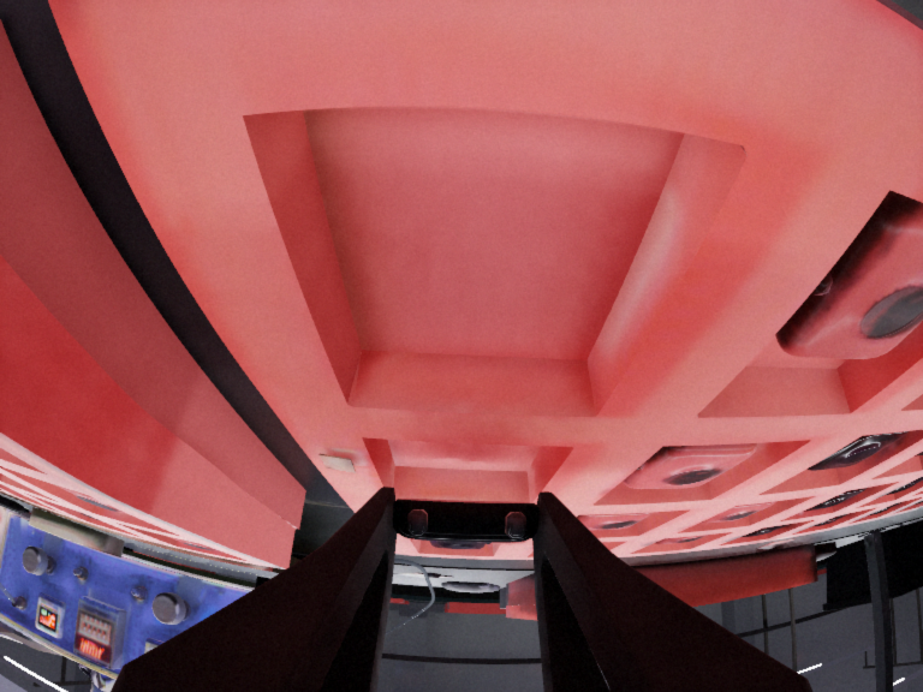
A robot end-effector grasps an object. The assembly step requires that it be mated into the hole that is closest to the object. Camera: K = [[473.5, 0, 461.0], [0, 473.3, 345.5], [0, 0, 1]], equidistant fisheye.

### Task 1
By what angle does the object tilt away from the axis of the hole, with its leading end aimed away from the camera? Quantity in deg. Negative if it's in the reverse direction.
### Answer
-14

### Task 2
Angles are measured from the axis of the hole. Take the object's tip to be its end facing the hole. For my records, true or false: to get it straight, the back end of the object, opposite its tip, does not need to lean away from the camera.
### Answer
True

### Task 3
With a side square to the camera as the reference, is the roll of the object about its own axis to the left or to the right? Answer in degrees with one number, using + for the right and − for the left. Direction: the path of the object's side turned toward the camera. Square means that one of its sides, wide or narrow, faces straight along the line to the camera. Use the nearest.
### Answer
+1

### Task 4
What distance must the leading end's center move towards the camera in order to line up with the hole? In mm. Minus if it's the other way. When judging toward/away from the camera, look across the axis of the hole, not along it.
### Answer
-6.4

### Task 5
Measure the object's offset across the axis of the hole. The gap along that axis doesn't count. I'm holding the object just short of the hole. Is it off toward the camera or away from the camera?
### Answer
It's off toward the camera.

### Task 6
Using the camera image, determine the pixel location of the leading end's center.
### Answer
(465,501)

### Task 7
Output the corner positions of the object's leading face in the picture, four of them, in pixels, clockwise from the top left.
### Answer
(388,498), (406,497), (519,501), (545,503)

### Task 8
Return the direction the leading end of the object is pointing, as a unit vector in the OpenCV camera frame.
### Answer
[0.03, -0.95, 0.31]

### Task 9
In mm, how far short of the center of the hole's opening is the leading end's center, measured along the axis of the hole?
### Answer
7.8 mm

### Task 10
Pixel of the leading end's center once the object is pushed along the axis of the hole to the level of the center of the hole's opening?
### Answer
(466,473)
